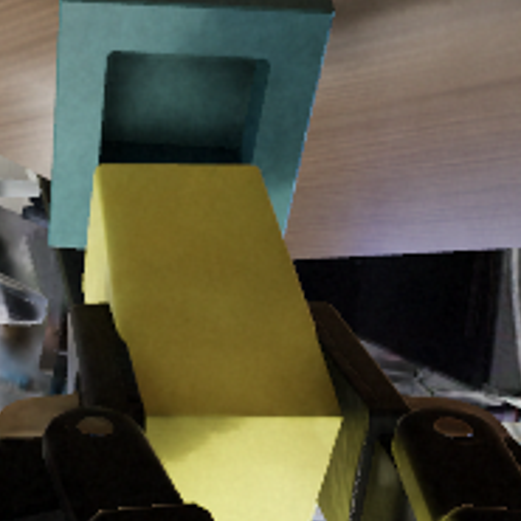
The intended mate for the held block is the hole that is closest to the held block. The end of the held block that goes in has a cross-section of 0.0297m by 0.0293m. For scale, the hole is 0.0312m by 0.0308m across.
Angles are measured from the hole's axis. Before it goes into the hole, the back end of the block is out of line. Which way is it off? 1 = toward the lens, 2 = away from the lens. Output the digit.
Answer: 2

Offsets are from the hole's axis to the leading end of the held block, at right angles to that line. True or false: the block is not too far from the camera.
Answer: False

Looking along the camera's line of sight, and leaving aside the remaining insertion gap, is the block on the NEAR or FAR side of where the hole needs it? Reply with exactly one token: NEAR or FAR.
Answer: FAR

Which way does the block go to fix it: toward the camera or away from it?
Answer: Toward the camera, 6.8 mm.

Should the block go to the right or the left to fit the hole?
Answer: It should go to the right.

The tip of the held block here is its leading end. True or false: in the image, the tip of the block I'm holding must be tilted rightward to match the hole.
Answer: True
